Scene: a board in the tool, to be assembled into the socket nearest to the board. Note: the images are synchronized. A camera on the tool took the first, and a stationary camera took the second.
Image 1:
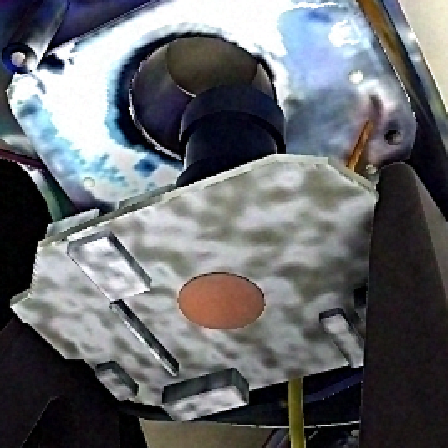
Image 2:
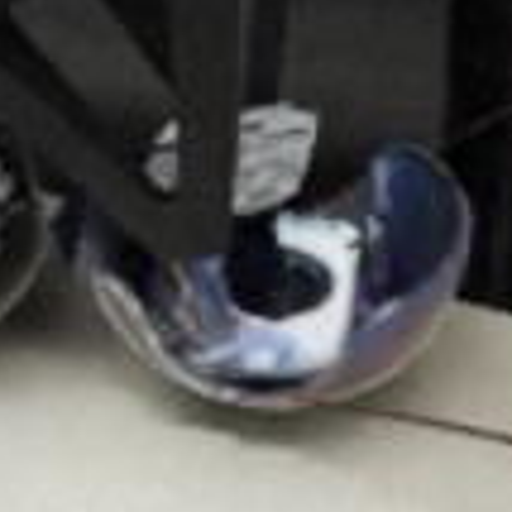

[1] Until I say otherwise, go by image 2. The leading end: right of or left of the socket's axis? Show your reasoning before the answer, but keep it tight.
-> Leading end at [258, 280], socket at [274, 285]
Gap along the axis ≈ 5.2 mm
Pushed straight in, it lands at [260, 297]
Its miss has a component of 14.9 px left
Scale that way ≈ 4.22 px/mm
Offset = 14.9 / 4.22 = 3.5 mm
So: left
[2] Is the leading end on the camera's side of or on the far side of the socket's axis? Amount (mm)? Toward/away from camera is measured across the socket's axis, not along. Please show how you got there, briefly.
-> Image 2: leading end at [258, 280], socket at [274, 285]
Image 1: leading end at [234, 122], socket at [203, 103]
Let g be the gap along the axis, d the offset away from image 2's camera, and s the offset to the right in image 2
s ≈ -3.5 mm
In image 2 it looks 1.5 mm out along the axis: 0.78 g + 0.62 d + 0.01 s = 1.5
In image 1 it looks 5.3 mm across the axis (right is positive): -0.62 d - 0.79 s = 5.3
Solving: g = 5.2 mm, d = -4.1 mm
So: camera's side, 4.1 mm
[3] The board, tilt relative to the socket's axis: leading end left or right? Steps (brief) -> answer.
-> Leading end at [258, 280]
20 mm back along its center line: [238, 206]
If it were straight, that would be at [252, 208]
The difference has a component of 13.4 px left
At about 4.51 px/mm, that's 13.4 / 4.51 = 3.0 mm
Its back end leans asin(3.0 / 20) = 9° that way, so its leading end points right
So: right
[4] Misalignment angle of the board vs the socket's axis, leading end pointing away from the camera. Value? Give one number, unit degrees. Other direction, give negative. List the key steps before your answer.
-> Leading end at [258, 280]
20 mm back along its center line: [238, 206]
If it were straight, that would be at [252, 208]
The difference has a component of 4.3 px away from the camera
At about 2.43 px/mm, that's 4.3 / 2.43 = 1.8 mm
Its back end leans asin(1.8 / 20) = 5° that way, so its leading end points towards the camera
So: -5
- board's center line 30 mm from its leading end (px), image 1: [223, 280]
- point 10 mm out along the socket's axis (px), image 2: [271, 252]
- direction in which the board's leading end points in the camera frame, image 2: [0.29, 0.87, 0.39]
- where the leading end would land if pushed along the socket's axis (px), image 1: [236, 104]
